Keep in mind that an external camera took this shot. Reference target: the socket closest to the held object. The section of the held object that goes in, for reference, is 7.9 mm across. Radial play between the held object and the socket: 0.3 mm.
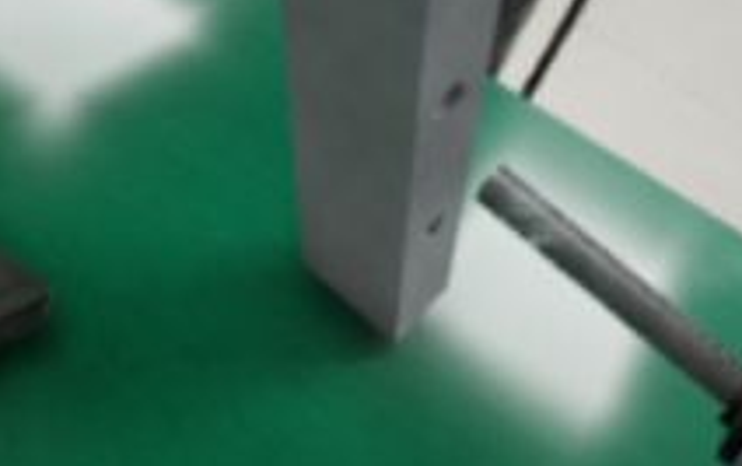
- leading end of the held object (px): (490, 182)
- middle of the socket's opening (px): (451, 99)
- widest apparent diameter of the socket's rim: 50 px
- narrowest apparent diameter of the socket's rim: 15 px
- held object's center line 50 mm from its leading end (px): (727, 379)
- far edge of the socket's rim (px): (456, 104)
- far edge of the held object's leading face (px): (495, 186)
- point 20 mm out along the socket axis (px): (539, 169)
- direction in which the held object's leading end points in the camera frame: [-0.76, -0.59, 0.27]
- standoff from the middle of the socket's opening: 15.0 mm
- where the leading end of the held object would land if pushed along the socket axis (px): (424, 130)
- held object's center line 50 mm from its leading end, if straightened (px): (730, 375)

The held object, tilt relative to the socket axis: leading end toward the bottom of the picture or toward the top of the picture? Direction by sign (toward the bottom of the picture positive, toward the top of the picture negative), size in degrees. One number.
-1
